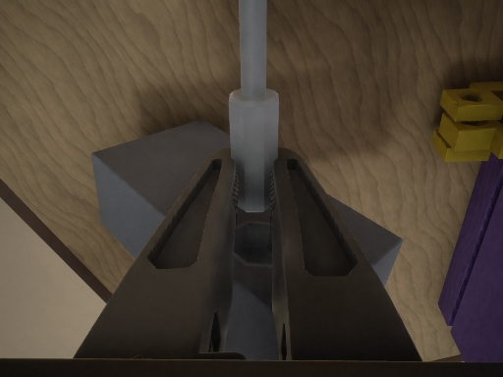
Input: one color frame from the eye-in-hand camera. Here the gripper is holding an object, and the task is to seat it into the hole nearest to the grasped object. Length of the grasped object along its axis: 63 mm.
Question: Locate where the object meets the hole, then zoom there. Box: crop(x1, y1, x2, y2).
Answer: crop(110, 30, 380, 300)
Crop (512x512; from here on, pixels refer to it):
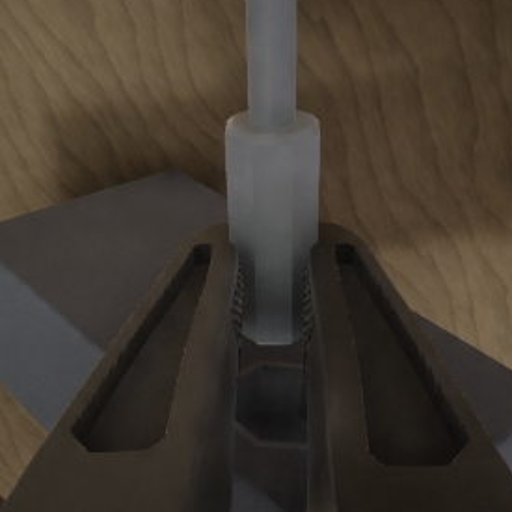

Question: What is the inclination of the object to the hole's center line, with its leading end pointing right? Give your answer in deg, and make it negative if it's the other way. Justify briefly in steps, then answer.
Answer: Leading end at (274, 324)
30 mm back along its center line: (272, 133)
If it were straight, that would be at (297, 137)
The difference has a component of 25.8 px left
At about 7.8 px/mm, that's 25.8 / 7.8 = 3.3 mm
Its rear end leans asin(3.3 / 30) = 6° that way, so its leading end points right
=> 6

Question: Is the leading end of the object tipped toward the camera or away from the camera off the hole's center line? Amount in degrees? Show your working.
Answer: Leading end at (274, 324)
30 mm back along its center line: (272, 133)
If it were straight, that would be at (297, 137)
The difference has a component of 2.6 px away from the camera
At about 3.12 px/mm, that's 2.6 / 3.12 = 0.8 mm
Its rear end leans asin(0.8 / 30) = 2° that way, so its leading end points toward the camera
=> 2° toward

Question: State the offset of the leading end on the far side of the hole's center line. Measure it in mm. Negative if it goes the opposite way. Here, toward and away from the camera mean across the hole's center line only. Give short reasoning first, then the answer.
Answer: Leading end at (274, 324), hole at (283, 402)
Gap along the axis ≈ 10.6 mm
Pushed straight in, it lands at (268, 378)
Its miss has a component of 21.1 px away from the camera
Scale that way ≈ 4.3 px/mm
Offset = 21.1 / 4.3 = 4.9 mm
=> 4.9
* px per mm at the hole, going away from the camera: 4.4
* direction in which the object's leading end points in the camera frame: [0.01, 0.84, 0.54]
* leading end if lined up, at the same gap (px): (291, 347)
